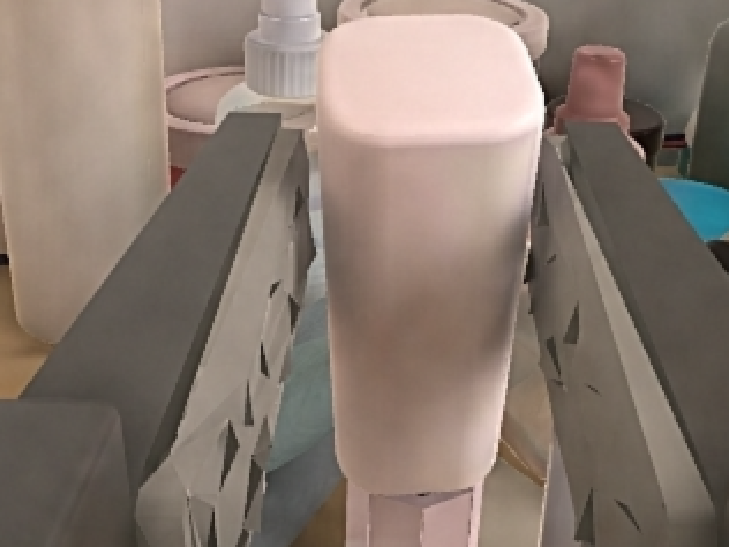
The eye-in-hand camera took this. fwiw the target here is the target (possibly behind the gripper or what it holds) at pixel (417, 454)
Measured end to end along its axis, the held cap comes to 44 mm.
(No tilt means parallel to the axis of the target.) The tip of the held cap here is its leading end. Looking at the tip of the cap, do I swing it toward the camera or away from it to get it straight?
Toward
